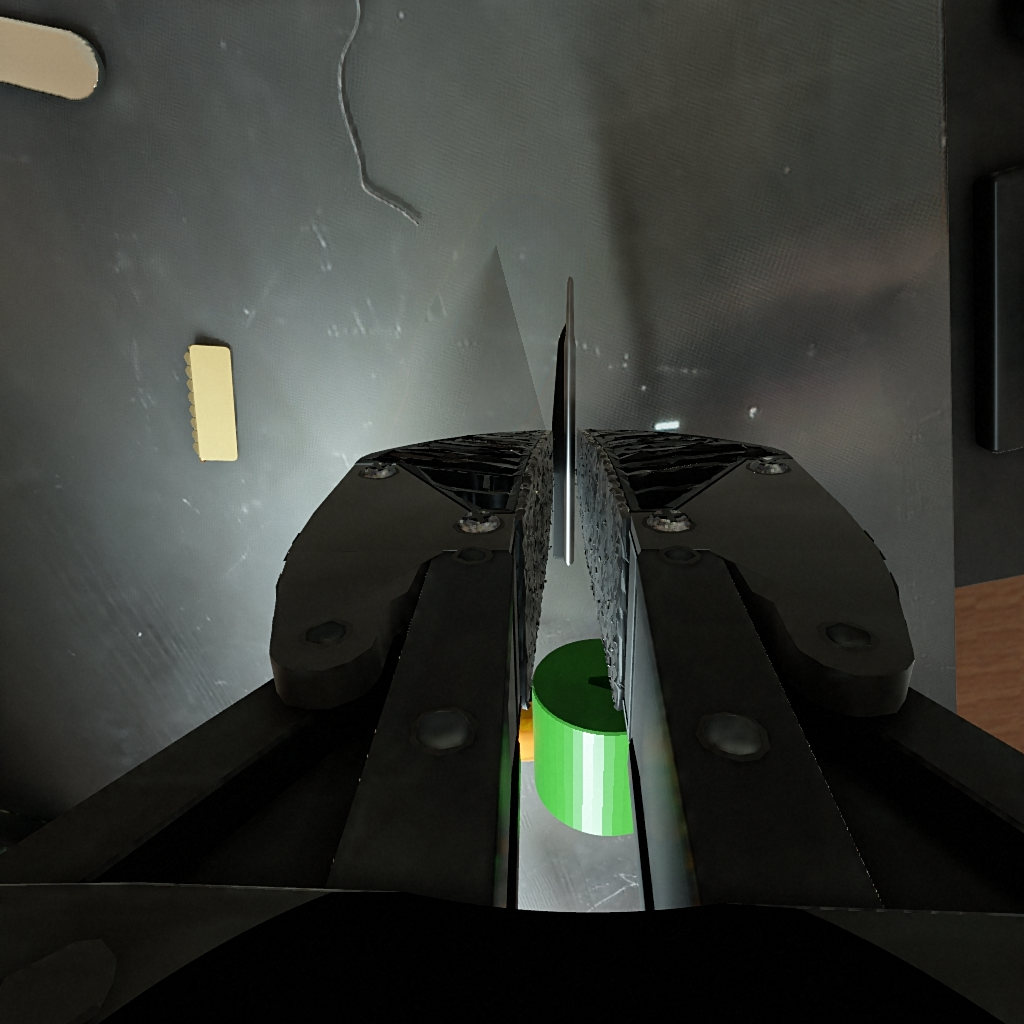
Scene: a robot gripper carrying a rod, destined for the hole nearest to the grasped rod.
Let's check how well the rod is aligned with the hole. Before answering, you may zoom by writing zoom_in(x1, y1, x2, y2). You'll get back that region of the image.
zoom_in(380, 460, 720, 800)
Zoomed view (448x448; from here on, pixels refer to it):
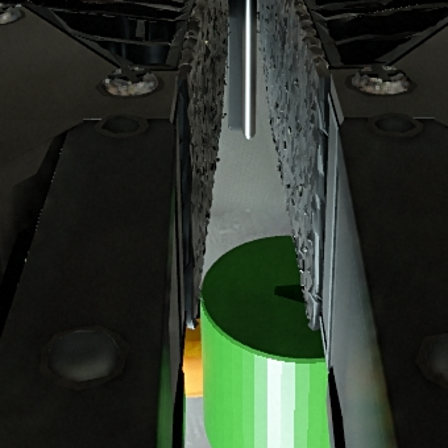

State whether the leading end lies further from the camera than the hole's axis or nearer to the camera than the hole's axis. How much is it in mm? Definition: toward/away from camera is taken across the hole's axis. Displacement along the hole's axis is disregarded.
Further, 7.2 mm

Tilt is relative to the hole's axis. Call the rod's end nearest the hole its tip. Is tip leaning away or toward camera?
away

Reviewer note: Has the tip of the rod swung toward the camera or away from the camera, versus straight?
The tip has swung 2° away from the camera.

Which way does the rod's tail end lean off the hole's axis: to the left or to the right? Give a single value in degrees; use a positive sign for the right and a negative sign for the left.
1

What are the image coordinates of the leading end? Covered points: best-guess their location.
(242,135)

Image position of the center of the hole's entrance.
(297,290)

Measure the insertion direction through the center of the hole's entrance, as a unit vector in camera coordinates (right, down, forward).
[0.04, 0.91, 0.40]

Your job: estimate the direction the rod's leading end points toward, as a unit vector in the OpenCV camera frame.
[0.03, 0.90, 0.44]

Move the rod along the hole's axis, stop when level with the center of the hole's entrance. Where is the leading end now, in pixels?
(242,264)
